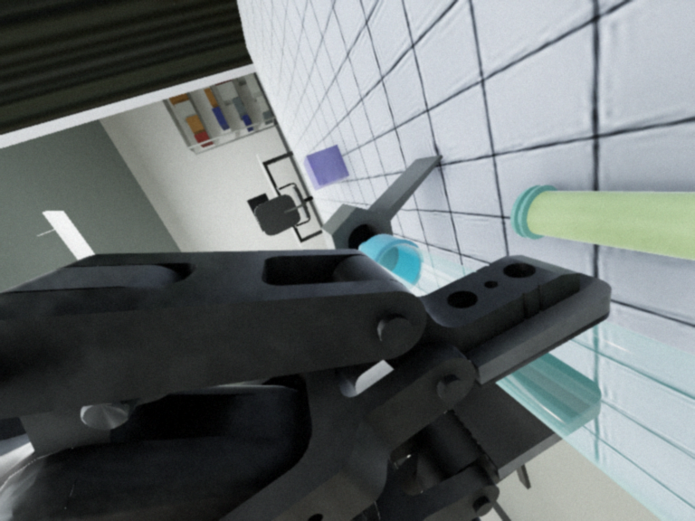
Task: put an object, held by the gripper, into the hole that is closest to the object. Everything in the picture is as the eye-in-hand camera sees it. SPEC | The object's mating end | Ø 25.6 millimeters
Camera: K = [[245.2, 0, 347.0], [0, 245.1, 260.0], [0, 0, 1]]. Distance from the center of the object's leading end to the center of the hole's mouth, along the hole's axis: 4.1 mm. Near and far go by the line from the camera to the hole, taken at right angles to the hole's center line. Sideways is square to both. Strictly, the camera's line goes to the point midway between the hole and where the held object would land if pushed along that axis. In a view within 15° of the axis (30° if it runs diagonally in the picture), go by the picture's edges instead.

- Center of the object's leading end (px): [365, 249]
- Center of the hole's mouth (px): [365, 242]
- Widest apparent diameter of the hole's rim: 37 px
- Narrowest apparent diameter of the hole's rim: 33 px
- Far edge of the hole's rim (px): [379, 250]
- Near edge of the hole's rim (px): [350, 233]
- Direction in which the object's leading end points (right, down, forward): [-0.33, -0.27, 0.90]
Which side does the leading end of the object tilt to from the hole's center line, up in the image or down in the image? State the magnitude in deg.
Down, 1°
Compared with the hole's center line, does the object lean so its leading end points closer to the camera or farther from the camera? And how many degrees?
Closer, 1°
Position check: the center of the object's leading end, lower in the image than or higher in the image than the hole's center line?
Lower
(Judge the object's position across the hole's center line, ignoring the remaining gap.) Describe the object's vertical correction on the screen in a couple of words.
Move it up
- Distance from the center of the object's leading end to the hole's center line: 4.5 mm
